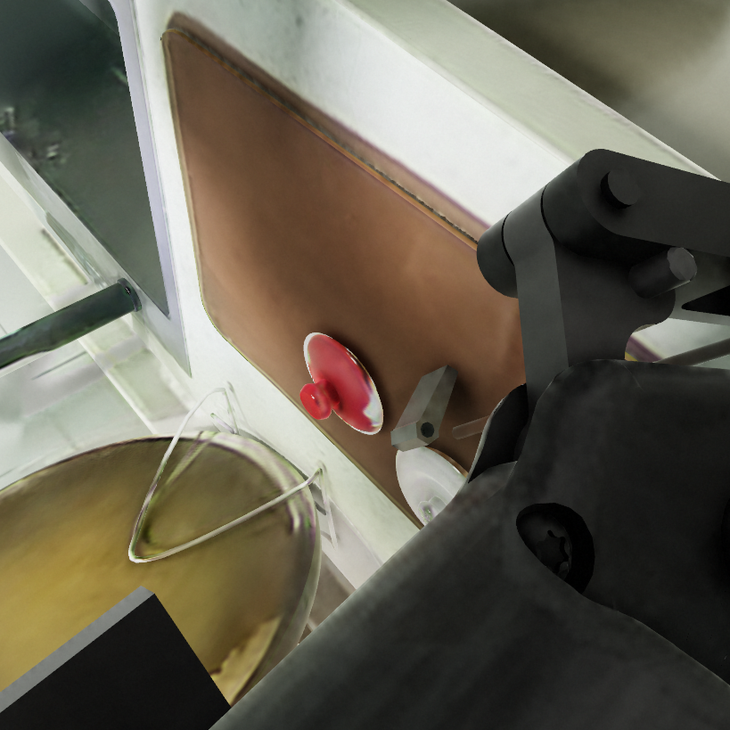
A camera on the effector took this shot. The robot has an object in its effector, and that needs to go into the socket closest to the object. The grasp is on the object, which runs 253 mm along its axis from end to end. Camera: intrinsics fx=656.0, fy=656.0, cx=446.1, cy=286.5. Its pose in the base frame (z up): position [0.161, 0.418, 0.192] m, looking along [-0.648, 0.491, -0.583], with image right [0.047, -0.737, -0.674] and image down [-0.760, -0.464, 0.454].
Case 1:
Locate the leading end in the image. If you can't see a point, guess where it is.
[455, 433]

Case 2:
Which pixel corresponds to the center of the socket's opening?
[427, 429]

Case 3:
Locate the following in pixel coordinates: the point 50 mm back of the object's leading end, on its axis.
[513, 415]

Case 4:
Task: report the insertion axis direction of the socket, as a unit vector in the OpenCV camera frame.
[-0.48, 0.32, 0.81]

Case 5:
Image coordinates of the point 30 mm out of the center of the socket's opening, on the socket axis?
[457, 420]

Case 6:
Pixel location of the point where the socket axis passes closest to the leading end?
[443, 424]

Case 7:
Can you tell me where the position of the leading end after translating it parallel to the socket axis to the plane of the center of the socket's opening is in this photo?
[439, 438]

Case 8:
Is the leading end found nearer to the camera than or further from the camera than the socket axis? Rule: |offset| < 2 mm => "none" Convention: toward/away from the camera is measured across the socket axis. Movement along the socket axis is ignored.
Further

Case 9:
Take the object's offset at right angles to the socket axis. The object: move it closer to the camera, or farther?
Closer

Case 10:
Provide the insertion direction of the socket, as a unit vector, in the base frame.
[-0.80, 0.61, 0.00]

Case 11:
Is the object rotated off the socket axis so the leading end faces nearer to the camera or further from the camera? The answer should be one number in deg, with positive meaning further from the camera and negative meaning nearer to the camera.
0

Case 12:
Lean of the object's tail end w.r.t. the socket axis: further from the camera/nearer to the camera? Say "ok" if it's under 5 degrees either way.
ok

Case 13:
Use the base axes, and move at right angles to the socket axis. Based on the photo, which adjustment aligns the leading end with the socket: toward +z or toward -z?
+z

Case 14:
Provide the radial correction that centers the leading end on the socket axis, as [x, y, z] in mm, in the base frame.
[4.2, 5.6, 2.7]

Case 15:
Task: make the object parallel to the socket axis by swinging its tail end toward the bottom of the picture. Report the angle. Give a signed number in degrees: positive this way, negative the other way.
+1

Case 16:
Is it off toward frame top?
No

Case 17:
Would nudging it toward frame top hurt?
No

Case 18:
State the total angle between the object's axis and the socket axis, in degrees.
1 degree
